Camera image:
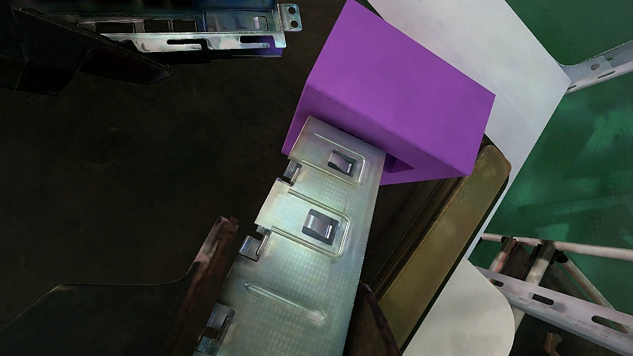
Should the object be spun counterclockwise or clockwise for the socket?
Clockwise

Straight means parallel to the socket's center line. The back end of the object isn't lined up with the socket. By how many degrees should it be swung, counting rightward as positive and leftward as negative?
-3°

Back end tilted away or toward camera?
toward

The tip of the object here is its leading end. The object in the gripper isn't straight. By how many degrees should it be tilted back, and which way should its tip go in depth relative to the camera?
18°, tip toward the camera

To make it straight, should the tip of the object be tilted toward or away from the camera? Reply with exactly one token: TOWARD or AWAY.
TOWARD

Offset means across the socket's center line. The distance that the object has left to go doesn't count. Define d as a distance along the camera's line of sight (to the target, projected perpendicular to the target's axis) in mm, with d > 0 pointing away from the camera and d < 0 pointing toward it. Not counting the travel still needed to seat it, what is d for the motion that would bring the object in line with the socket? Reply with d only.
8

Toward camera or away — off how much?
8 mm toward the camera.

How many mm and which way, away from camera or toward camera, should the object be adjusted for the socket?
8 mm away from the camera.

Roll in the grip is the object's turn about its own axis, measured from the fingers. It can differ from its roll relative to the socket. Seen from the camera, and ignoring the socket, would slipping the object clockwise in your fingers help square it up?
Yes

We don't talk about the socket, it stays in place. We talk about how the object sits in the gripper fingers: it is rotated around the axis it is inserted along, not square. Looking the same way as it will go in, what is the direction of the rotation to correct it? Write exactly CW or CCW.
CW

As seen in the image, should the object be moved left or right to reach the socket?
Right

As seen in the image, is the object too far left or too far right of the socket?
Too far left
